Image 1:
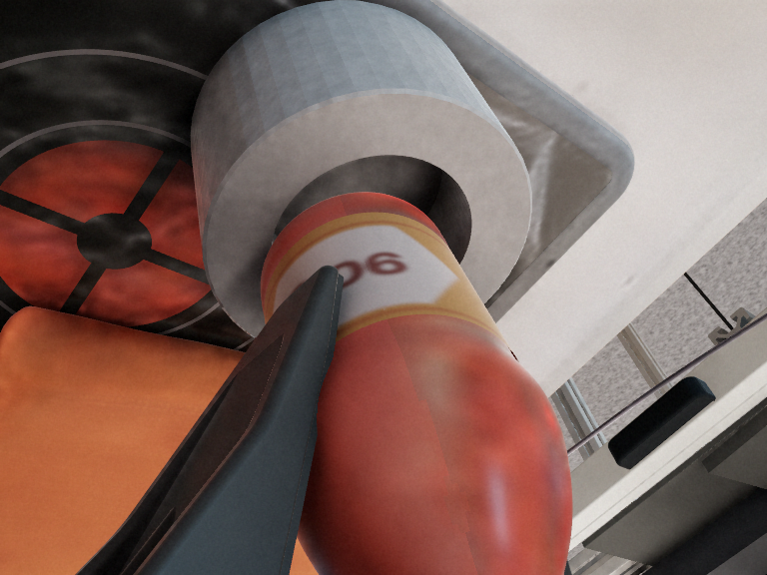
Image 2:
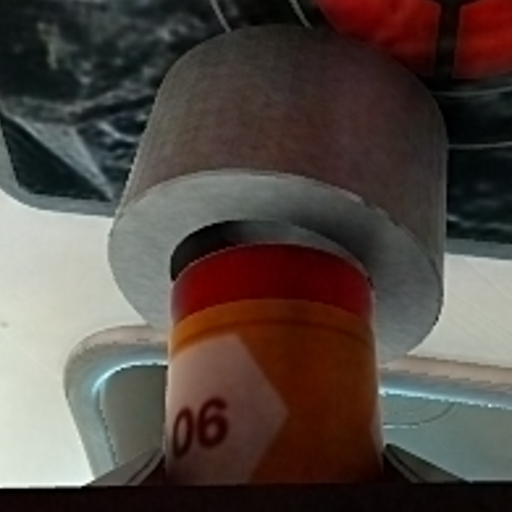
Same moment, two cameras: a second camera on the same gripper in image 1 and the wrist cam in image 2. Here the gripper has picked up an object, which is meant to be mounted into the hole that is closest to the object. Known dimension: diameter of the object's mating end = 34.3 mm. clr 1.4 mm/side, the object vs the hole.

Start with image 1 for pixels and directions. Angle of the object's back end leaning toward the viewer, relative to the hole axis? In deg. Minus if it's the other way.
13
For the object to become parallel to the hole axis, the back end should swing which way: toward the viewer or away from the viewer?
Away
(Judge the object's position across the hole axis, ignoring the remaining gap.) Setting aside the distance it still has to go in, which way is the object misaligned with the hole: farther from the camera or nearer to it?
Farther
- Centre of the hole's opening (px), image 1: x=374, y=244
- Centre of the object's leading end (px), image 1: x=356, y=277
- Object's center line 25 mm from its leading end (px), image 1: x=383, y=352
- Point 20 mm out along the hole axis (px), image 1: x=401, y=318
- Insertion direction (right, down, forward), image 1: [-0.23, -0.64, 0.73]
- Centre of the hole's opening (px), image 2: x=270, y=286
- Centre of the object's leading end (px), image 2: x=271, y=285
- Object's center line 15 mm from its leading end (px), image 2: x=272, y=370
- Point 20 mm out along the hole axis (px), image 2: x=251, y=388
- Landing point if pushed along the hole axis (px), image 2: x=274, y=267
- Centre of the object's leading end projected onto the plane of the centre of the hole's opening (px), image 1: x=352, y=264
